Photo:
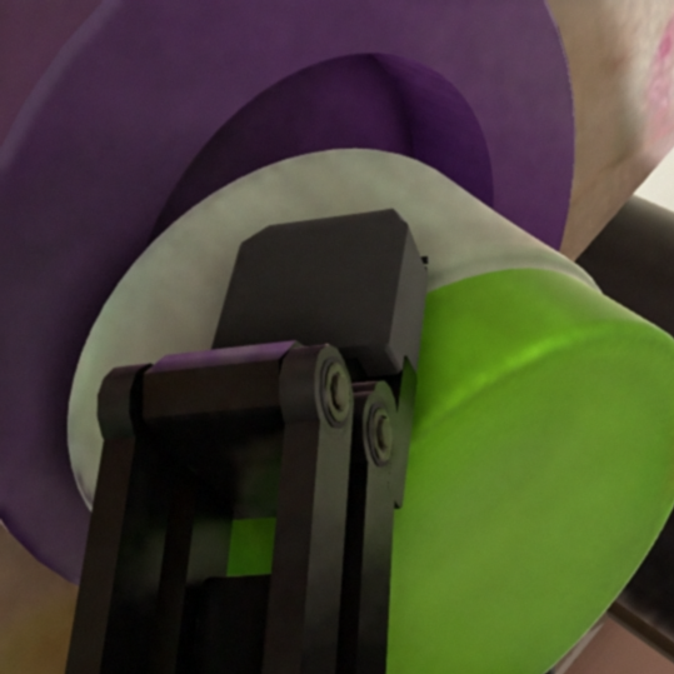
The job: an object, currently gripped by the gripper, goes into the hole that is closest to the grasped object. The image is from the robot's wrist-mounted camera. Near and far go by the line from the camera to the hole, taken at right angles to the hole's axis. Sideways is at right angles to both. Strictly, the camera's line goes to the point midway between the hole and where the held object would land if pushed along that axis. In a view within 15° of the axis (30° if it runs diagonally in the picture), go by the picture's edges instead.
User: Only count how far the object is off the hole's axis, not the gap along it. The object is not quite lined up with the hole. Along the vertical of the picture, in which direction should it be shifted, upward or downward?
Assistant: Upward
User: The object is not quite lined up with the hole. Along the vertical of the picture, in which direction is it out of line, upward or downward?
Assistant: Downward
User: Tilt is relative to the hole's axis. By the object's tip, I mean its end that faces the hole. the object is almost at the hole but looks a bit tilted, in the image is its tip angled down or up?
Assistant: its tip is angled up.
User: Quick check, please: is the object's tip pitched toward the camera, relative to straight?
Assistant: No
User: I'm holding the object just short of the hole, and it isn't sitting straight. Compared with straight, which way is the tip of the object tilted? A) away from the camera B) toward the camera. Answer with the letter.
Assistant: A
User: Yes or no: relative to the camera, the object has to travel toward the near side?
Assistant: No
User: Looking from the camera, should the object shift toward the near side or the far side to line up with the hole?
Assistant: Far side
